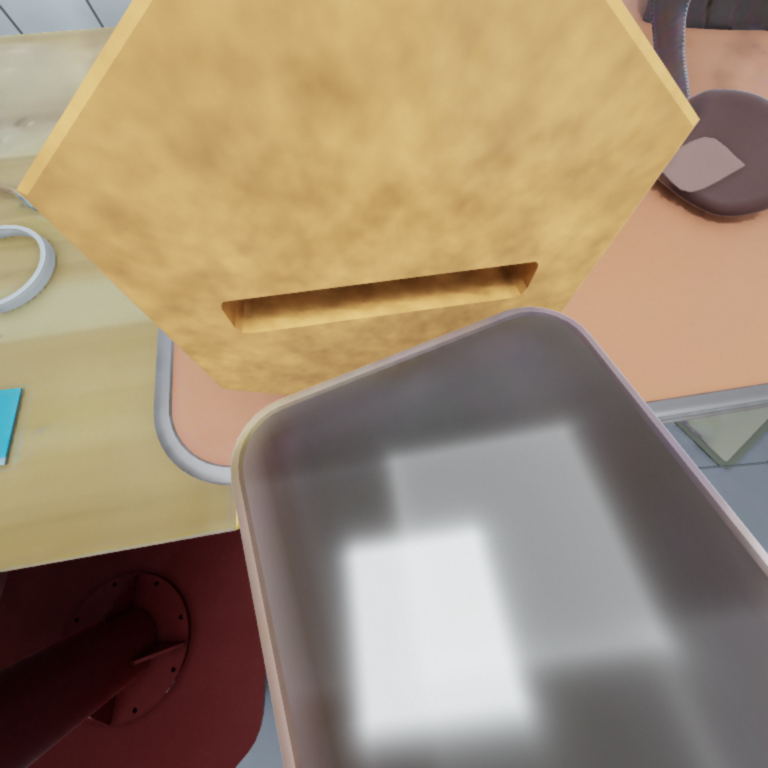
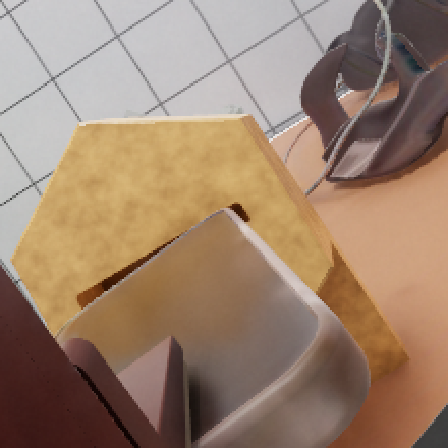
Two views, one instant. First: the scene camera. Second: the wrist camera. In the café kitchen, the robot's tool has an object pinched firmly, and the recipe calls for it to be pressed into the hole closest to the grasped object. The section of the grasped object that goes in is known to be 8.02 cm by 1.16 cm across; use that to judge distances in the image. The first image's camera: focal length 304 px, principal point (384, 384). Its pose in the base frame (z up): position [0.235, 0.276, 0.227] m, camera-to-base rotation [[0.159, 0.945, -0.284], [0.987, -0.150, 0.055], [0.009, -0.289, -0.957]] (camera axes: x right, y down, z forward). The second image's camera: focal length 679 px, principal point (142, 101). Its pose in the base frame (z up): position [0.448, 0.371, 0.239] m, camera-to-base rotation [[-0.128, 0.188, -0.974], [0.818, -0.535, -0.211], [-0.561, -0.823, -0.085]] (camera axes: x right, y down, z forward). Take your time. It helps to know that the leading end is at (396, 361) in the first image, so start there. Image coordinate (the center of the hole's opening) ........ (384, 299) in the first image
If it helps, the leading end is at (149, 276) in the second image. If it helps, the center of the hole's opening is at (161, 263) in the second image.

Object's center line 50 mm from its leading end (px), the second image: (148, 313)
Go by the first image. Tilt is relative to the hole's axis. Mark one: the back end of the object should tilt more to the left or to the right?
left
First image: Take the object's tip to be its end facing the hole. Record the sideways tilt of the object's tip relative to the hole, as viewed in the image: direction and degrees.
Left, 12°
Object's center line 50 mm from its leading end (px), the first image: (509, 601)
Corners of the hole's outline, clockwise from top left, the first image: (217, 302), (541, 261), (522, 296), (240, 334)
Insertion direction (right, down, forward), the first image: [-0.16, -0.86, 0.48]
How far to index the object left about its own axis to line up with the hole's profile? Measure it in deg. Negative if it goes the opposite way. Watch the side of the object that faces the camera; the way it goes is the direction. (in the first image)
-5
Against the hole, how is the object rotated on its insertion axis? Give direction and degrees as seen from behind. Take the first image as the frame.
Anticlockwise 5°
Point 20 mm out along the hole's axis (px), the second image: (150, 276)
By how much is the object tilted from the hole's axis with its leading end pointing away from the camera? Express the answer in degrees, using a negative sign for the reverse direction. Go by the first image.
-6
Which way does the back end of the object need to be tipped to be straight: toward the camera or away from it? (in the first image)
The back end needs to be tipped toward the camera.
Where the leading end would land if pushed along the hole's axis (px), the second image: (161, 264)
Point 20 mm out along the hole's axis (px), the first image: (398, 362)
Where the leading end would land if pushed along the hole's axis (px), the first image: (383, 299)
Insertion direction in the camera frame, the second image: [0.24, -0.01, 0.97]
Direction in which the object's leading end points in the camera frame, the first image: [-0.37, -0.85, 0.38]
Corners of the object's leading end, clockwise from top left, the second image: (71, 316), (210, 213), (227, 237), (88, 340)
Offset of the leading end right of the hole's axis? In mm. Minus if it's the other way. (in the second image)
0
